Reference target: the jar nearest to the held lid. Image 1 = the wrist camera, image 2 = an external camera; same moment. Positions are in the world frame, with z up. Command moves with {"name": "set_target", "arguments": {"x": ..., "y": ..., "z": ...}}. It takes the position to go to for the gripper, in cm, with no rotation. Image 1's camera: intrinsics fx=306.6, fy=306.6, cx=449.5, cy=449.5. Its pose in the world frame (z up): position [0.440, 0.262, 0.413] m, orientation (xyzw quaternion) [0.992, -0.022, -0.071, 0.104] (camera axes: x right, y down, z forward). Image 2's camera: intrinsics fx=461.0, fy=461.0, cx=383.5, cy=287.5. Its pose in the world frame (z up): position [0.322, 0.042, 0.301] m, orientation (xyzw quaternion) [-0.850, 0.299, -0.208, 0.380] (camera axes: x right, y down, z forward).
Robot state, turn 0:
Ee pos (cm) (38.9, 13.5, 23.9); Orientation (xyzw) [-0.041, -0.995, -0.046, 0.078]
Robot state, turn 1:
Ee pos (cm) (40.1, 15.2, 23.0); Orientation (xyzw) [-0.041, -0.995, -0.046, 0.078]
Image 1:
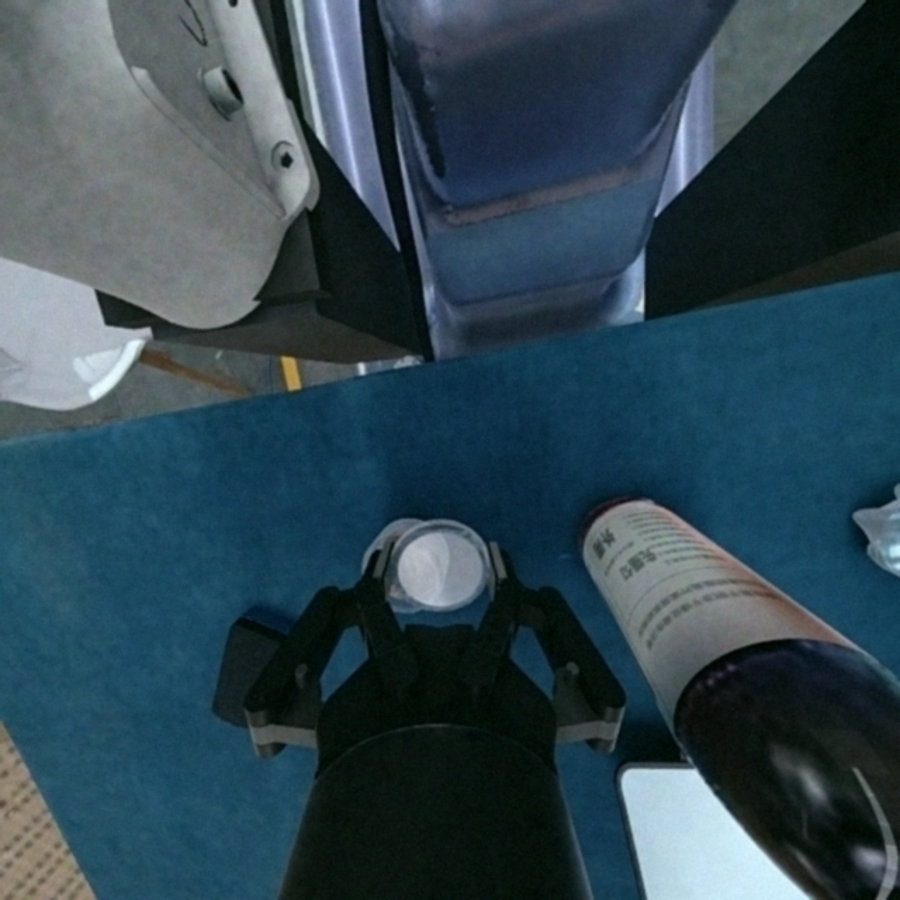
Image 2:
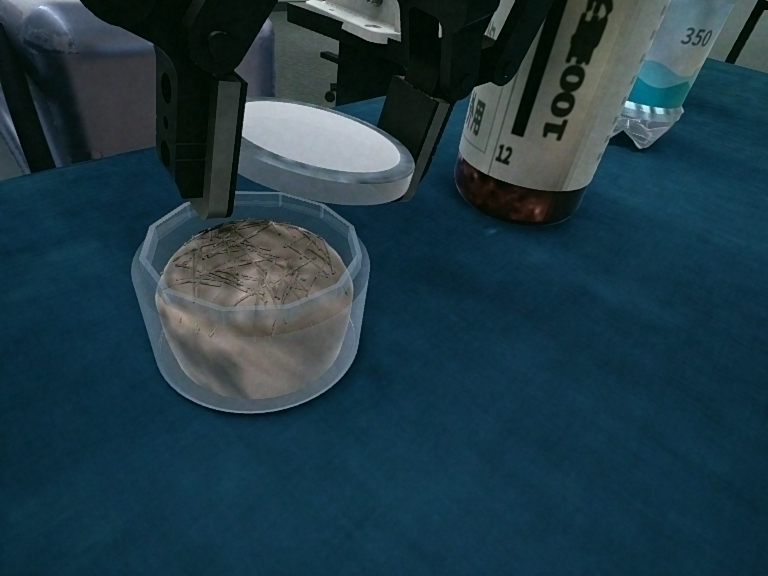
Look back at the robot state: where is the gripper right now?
(40.1, 15.2, 23.0)
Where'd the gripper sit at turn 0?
(38.9, 13.5, 23.9)
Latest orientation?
[-0.041, -0.995, -0.046, 0.078]
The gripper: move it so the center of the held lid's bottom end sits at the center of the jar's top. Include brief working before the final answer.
Now at (40.1, 15.2, 23.0)
Move by (-3.1, -1.9, -1.0)
x: 40.1 - 3.1 = 37.0
y: 15.2 - 1.9 = 13.3
z: 23.0 - 1.0 = 22.0
So: {"name": "set_target", "arguments": {"x": 37.0, "y": 13.3, "z": 22.0}}
